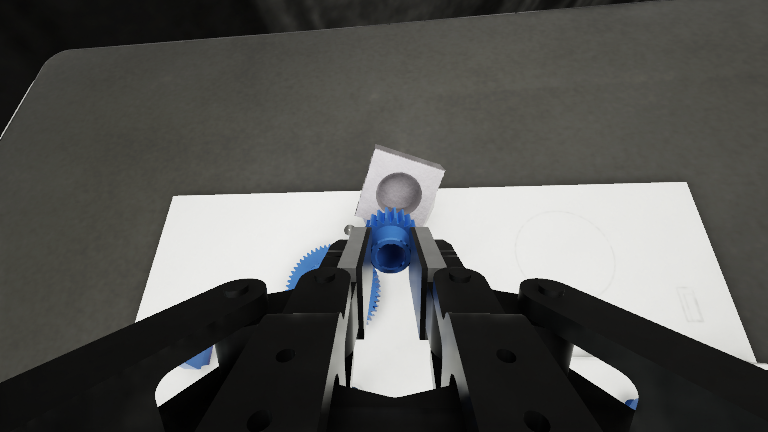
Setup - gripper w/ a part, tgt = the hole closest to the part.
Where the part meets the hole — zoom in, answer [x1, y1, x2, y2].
[300, 150, 450, 300]
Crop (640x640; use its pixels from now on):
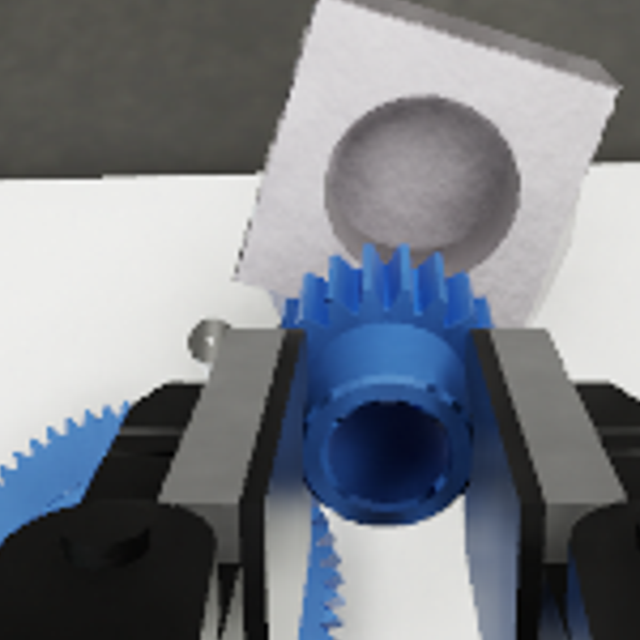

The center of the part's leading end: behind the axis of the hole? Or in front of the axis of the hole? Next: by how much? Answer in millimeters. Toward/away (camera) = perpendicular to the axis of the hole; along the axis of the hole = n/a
7.0 mm behind

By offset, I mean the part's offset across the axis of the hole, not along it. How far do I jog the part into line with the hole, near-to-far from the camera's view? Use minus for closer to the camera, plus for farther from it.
-7.0 mm

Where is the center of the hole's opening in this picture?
[421, 191]

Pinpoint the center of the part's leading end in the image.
[386, 345]

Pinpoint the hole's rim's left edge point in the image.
[323, 201]

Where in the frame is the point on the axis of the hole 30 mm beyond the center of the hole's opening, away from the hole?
[435, 281]

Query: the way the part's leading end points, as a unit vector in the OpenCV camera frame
[0.01, -0.42, 0.91]

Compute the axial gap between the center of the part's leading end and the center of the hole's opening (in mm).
28.1

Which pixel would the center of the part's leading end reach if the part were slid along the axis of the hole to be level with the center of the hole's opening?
[382, 251]

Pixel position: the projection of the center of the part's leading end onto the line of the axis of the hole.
[434, 274]

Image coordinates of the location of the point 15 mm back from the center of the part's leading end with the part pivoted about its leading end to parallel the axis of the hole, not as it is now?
[388, 413]
